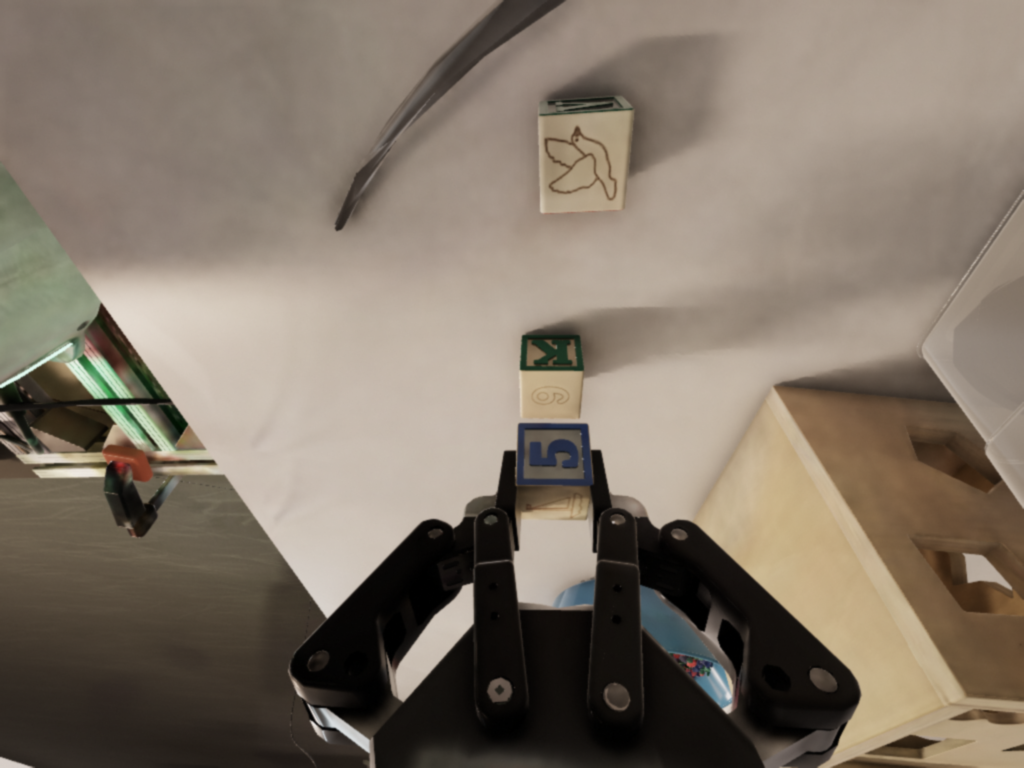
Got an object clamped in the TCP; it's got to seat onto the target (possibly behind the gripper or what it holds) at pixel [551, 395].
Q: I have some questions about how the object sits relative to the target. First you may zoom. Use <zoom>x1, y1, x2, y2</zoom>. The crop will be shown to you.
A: <zoom>440, 330, 660, 550</zoom>
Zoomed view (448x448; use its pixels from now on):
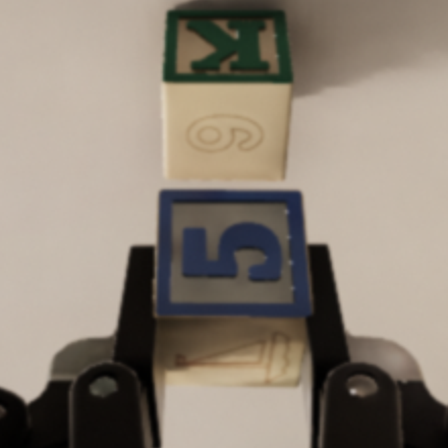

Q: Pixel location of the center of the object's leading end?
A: [228, 229]

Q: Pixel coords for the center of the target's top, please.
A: [226, 134]

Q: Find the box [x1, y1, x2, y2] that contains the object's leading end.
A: [157, 187, 302, 266]

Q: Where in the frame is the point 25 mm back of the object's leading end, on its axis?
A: [230, 335]

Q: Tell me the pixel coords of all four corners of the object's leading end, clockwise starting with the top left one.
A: [157, 187], [302, 188], [291, 266], [162, 265]

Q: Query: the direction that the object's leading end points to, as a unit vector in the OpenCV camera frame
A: [0.04, -0.76, 0.65]

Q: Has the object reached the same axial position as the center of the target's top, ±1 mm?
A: no

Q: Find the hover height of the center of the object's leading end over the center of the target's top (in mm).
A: 23.4 mm

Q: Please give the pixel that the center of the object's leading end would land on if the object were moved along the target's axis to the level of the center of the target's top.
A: [226, 156]

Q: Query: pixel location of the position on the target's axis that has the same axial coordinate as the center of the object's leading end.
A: [227, 206]

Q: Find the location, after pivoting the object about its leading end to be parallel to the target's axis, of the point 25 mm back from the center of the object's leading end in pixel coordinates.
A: [230, 322]

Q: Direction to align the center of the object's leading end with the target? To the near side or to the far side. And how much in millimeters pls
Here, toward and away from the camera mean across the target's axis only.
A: near side, 7.1 mm

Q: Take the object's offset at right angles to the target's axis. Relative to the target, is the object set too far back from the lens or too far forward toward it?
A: Too far back from the lens, 7.1 mm.

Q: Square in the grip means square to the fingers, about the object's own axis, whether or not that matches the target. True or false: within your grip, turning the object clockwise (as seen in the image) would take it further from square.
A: True

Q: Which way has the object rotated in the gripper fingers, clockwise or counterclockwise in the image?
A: Clockwise

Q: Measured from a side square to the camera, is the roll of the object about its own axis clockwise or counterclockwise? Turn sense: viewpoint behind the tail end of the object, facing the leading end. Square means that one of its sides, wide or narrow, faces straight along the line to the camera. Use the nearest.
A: clockwise

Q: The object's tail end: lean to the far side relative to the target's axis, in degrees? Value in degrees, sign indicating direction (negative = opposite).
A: 10

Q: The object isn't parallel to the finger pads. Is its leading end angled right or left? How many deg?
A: 0°
